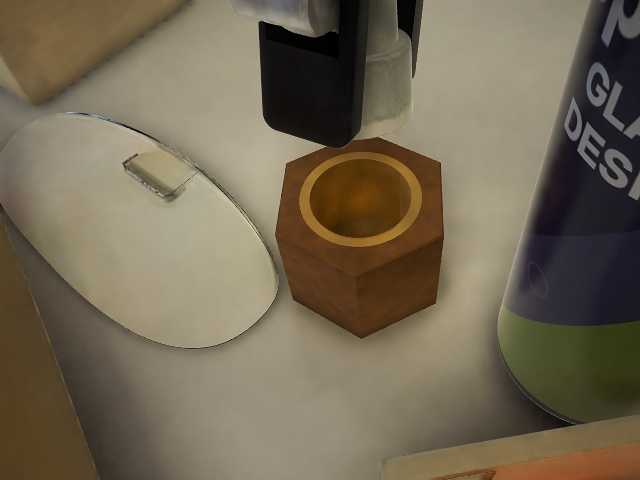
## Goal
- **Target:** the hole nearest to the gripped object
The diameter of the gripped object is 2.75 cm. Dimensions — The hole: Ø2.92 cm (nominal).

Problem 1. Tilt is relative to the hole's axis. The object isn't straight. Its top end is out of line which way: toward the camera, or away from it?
away
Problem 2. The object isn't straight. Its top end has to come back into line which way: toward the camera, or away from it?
toward
